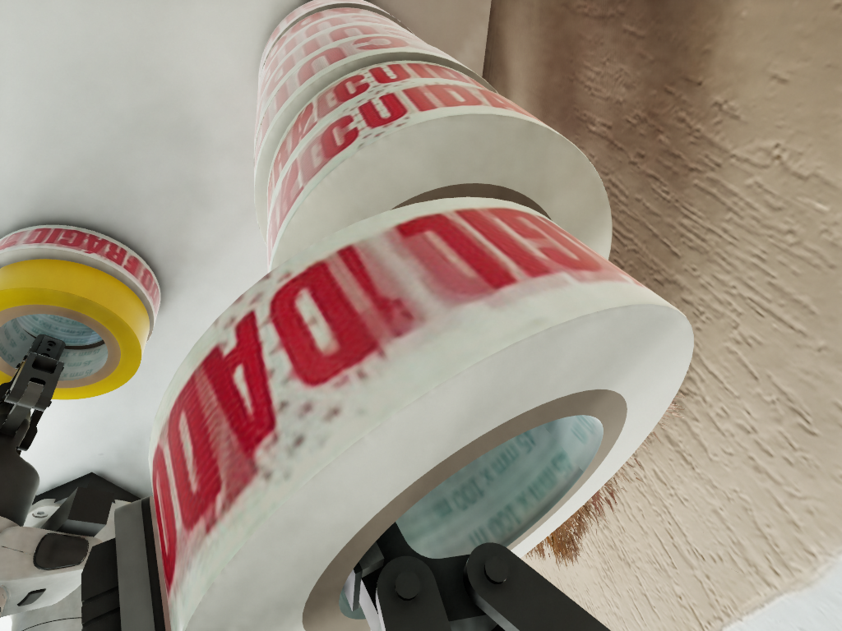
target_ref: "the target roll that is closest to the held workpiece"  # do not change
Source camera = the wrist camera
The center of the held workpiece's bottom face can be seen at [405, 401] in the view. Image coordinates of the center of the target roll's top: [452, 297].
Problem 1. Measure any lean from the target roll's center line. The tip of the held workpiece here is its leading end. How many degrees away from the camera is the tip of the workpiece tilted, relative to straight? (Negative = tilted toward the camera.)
-6.9°
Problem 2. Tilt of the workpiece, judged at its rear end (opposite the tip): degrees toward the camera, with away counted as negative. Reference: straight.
-6.9°
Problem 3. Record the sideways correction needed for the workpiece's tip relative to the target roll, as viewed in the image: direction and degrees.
Right, 12.7°
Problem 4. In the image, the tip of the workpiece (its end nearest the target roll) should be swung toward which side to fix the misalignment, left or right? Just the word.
right
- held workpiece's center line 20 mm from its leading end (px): [437, 451]
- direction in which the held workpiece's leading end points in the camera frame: [-0.49, -0.60, 0.63]
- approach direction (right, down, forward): [-0.26, -0.63, 0.73]
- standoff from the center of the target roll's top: 44 mm
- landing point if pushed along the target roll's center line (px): [378, 314]
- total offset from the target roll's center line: 30 mm
